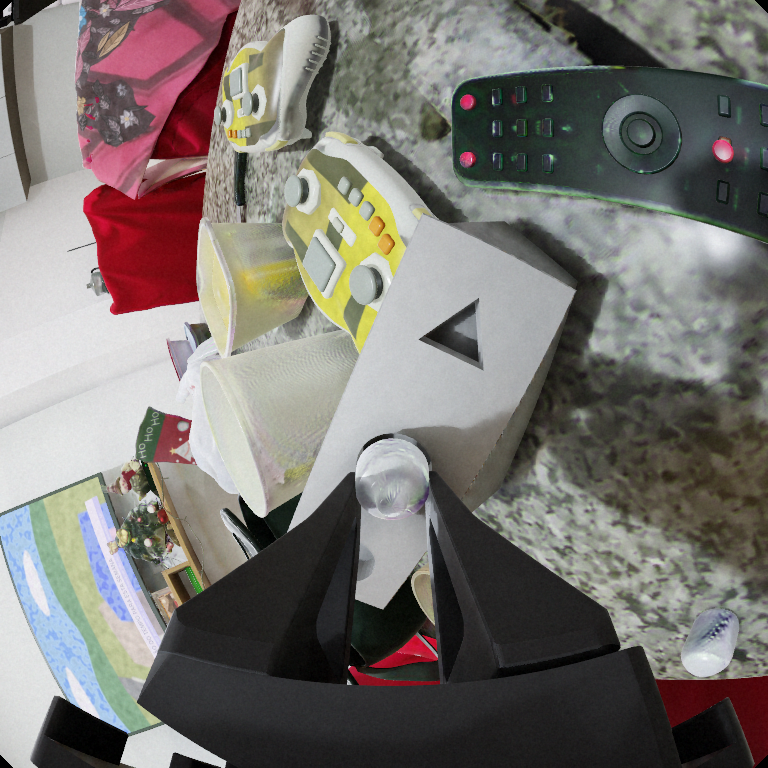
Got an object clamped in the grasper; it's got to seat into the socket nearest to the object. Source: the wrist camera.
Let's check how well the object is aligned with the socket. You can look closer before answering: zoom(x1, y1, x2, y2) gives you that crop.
zoom(330, 390, 480, 540)
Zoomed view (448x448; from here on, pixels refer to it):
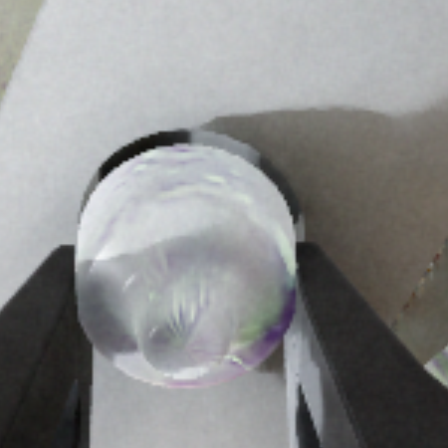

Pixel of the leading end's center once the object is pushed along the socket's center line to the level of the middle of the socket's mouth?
(192, 212)

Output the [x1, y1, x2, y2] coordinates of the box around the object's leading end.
[80, 141, 293, 326]

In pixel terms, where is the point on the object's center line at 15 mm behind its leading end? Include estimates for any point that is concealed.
(185, 313)

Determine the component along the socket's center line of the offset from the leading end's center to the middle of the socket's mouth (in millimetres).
6.0 mm

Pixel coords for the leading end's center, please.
(186, 237)

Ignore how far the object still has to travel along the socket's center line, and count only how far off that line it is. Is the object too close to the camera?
Yes.

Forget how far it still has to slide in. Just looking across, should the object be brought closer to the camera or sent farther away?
farther away

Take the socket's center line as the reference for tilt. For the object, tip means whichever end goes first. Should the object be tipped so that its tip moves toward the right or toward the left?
Its tip should move toward the right.

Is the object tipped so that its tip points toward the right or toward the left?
Its tip points toward the left.

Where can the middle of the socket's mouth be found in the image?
(190, 233)

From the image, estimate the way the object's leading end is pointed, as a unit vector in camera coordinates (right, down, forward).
[0.03, -0.26, 0.96]

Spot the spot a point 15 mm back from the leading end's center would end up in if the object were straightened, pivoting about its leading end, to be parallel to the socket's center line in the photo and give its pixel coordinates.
(169, 312)

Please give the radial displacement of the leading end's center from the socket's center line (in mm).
2.7 mm
